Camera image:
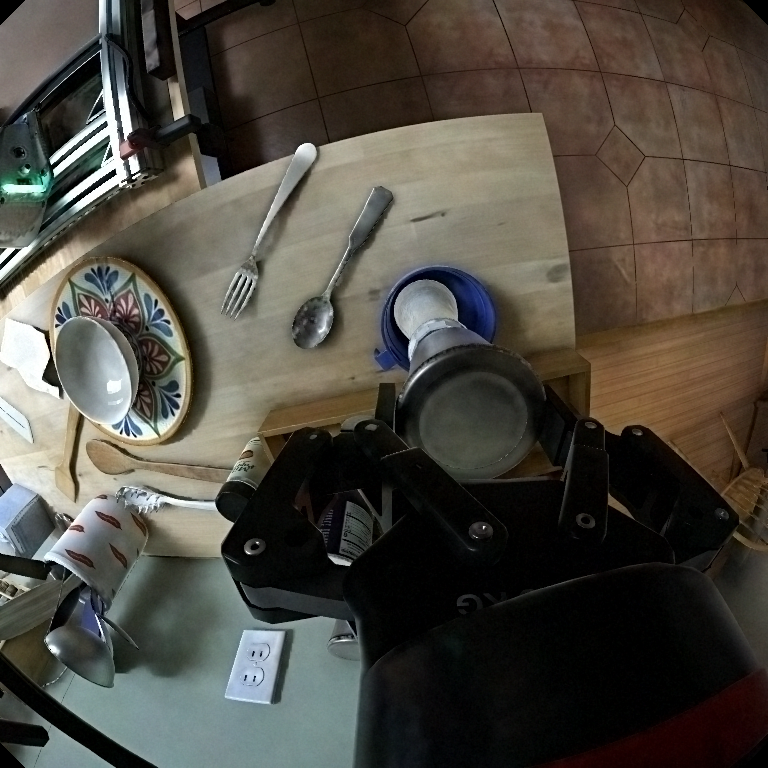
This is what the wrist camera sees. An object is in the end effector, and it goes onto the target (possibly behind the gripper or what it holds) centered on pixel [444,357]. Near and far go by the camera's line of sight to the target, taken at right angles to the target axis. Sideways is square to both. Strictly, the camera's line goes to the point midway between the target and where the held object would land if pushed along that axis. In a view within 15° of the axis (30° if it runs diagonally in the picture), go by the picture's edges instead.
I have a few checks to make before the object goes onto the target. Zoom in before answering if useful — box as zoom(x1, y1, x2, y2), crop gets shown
zoom(370, 280, 560, 470)
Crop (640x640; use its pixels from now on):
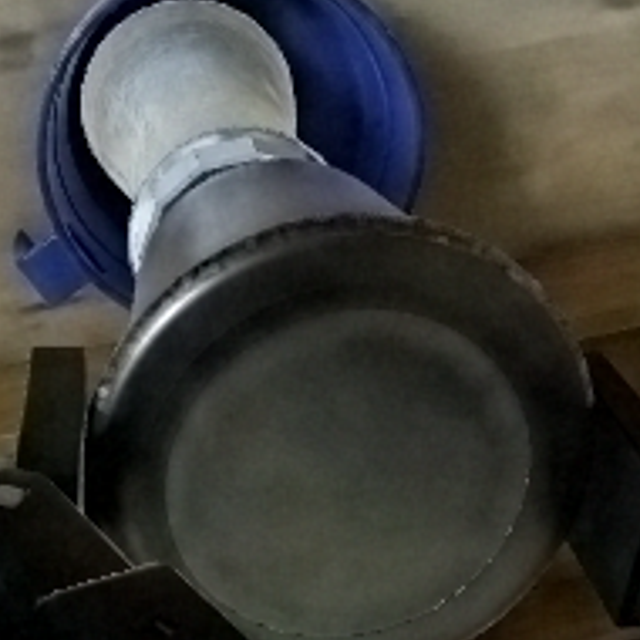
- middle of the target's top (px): [249, 260]
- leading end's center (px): [278, 299]
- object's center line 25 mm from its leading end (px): [302, 358]
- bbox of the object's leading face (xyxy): [135, 158, 418, 428]
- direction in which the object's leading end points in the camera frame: [0.03, -0.39, 0.92]
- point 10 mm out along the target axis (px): [256, 278]
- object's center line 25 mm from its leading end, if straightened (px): [304, 362]
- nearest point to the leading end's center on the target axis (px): [280, 340]
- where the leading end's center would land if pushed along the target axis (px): [247, 224]
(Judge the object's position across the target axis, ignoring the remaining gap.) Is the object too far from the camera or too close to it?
Too close to the camera, by 7.2 mm.
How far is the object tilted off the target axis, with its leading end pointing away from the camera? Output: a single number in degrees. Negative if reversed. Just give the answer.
1.8
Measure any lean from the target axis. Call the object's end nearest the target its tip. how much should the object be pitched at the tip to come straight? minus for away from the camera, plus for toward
+1.8°
